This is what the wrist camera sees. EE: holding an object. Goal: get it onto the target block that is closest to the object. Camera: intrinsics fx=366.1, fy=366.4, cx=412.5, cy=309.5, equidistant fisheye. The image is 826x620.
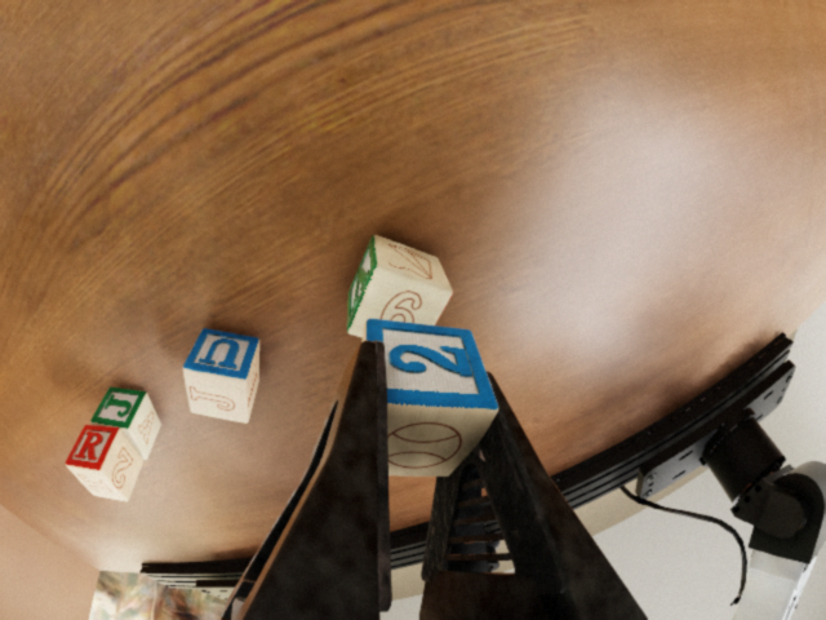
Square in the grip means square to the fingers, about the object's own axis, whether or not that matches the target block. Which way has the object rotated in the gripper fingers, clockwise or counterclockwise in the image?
Counterclockwise
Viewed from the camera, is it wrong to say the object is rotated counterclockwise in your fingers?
No
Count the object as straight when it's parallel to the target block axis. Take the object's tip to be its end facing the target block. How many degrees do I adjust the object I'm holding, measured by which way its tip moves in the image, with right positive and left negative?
-2°
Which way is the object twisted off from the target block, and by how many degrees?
Counterclockwise, 13°
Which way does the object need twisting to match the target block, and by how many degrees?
Clockwise, 13°
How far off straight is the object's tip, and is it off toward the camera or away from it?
2°, toward the camera
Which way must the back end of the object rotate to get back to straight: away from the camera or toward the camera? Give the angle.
Toward the camera, 2°
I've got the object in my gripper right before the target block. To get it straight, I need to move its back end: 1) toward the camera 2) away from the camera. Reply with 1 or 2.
1
